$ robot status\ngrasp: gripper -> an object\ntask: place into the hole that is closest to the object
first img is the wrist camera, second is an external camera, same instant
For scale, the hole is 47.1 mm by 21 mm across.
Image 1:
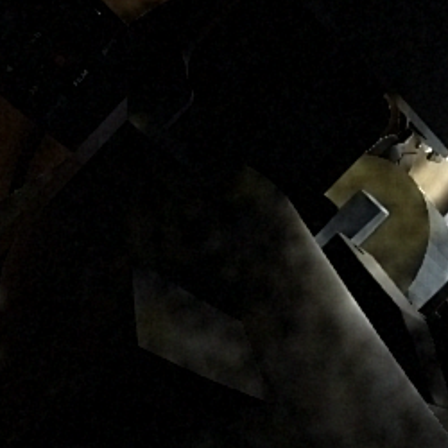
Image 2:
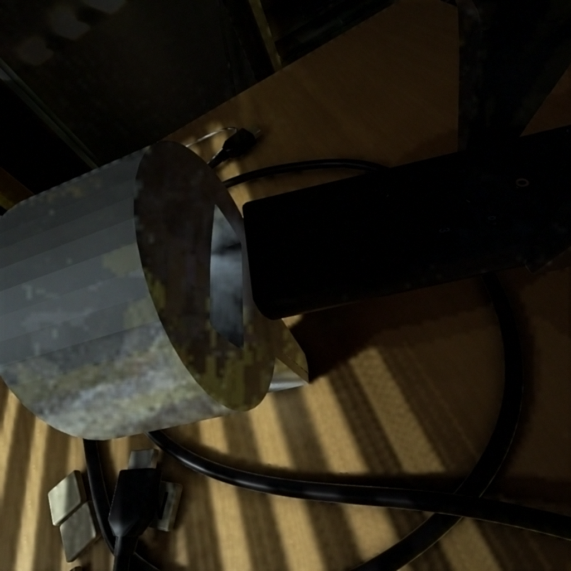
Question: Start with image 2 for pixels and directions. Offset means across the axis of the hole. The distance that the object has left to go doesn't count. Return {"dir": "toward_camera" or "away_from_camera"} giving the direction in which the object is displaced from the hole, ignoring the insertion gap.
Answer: {"dir": "away_from_camera"}
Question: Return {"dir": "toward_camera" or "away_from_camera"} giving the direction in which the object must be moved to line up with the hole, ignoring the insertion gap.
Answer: {"dir": "toward_camera"}
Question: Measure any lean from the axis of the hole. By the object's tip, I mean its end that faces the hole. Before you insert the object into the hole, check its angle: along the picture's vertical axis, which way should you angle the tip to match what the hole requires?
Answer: Down
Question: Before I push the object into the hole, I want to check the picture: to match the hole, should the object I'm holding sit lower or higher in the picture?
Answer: lower
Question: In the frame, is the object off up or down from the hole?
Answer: up
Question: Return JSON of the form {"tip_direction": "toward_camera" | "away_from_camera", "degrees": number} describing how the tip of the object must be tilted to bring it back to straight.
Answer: {"tip_direction": "away_from_camera", "degrees": 9}
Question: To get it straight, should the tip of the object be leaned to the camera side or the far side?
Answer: Lean it 9° to the far side.
